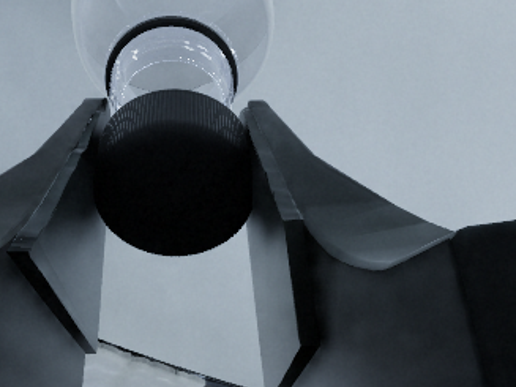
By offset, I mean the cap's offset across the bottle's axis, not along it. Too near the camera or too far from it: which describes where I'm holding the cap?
Too far from it.
